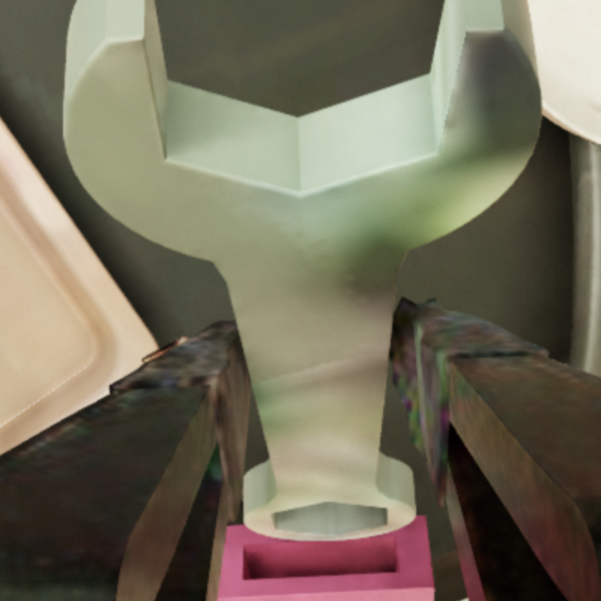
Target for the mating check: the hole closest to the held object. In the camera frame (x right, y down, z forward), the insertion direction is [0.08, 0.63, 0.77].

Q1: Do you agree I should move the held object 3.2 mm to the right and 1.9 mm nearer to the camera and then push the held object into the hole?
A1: No. That move goes the wrong way. Swing the held object's tail end 20.0 degrees further from the camera, pivoting on its leading end. Shift the held object 3.2 mm to the left and 1.9 mm nearer to the camera. Then slide it straight in.
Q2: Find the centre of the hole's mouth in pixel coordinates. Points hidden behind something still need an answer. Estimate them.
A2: (320, 558)
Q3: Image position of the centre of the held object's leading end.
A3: (330, 521)
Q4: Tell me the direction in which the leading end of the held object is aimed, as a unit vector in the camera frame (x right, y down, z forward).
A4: [0.06, 0.33, 0.94]
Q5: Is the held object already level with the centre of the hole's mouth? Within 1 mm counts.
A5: no
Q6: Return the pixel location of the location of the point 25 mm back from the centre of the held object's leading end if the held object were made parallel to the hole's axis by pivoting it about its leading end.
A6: (324, 454)
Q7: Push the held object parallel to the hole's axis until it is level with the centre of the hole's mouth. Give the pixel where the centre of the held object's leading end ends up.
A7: (332, 550)
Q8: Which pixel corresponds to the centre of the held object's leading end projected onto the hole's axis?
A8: (317, 529)
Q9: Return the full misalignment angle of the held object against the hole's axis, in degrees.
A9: 20.0
